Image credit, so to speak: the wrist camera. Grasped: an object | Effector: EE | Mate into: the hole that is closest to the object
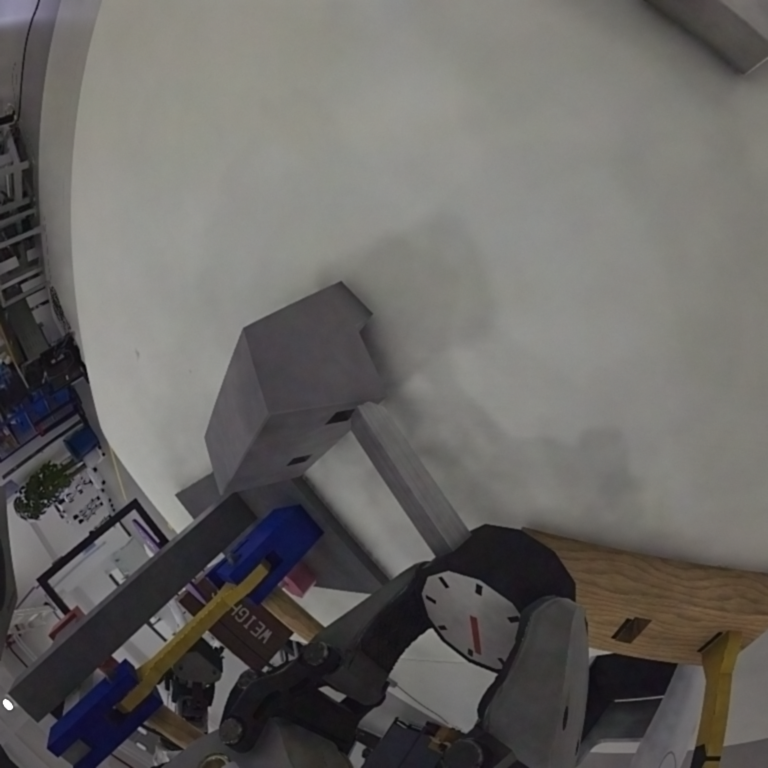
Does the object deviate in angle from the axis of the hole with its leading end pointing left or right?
left

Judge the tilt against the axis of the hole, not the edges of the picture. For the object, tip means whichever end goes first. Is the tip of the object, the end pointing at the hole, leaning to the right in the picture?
No

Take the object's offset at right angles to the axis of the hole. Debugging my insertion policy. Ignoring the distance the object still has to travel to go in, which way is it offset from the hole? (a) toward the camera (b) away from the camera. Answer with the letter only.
a

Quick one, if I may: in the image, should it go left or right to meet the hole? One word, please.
left

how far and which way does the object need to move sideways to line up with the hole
6.3 mm left

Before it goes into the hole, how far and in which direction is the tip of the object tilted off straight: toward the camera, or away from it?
2° toward the camera

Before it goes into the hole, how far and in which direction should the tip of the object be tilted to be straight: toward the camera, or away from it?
2° away from the camera
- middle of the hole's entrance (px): (342, 416)
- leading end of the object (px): (360, 407)
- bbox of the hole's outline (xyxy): [324, 407, 360, 425]
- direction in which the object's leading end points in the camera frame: [-0.55, -0.79, 0.28]
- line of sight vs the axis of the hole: 73°
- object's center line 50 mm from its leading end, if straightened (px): (428, 561)
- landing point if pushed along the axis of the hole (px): (356, 399)
